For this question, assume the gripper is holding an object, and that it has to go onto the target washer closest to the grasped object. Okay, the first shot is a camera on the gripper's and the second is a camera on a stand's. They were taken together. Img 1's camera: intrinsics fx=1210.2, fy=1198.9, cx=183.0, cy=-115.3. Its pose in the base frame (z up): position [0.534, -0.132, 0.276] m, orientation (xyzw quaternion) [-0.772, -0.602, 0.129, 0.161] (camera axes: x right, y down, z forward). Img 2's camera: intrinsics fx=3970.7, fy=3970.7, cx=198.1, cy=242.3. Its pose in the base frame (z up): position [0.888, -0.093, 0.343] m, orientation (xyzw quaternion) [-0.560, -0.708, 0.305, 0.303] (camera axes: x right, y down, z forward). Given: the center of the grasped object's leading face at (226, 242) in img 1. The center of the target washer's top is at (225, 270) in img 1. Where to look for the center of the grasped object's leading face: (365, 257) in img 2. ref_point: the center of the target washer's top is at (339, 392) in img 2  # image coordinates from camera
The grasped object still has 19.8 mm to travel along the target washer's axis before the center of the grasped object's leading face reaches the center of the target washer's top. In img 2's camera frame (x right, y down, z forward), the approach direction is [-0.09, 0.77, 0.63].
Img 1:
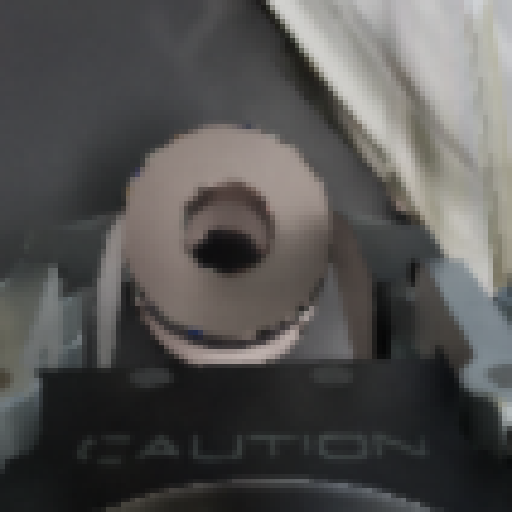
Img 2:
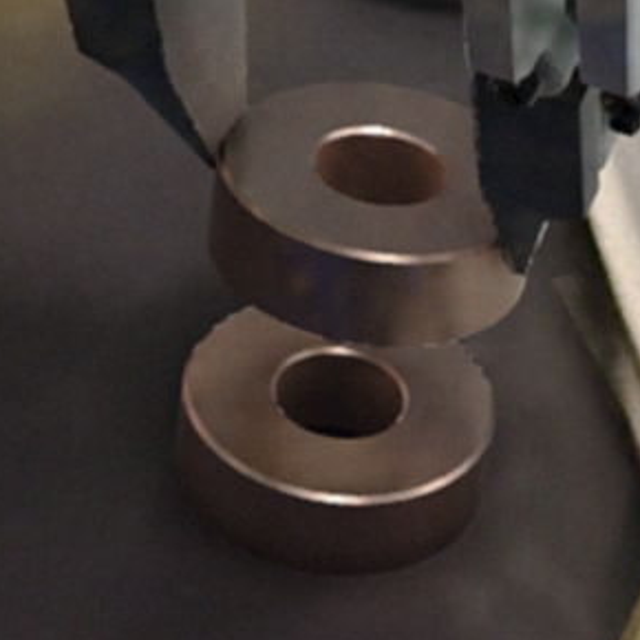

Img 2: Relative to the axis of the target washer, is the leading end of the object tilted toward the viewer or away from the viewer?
Toward

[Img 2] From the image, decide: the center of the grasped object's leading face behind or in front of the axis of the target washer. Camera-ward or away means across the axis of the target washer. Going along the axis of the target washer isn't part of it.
Behind

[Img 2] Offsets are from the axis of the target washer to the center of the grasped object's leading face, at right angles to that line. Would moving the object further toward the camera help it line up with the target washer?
Yes
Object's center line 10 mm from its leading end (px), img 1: (226, 231)
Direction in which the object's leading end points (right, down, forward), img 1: [0.02, 0.49, 0.87]
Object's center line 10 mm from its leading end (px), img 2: (376, 190)
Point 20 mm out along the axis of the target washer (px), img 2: (357, 270)
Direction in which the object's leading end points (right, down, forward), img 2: [-0.11, 0.82, 0.56]
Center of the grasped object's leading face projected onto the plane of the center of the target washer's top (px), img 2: (347, 377)
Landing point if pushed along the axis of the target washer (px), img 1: (223, 255)
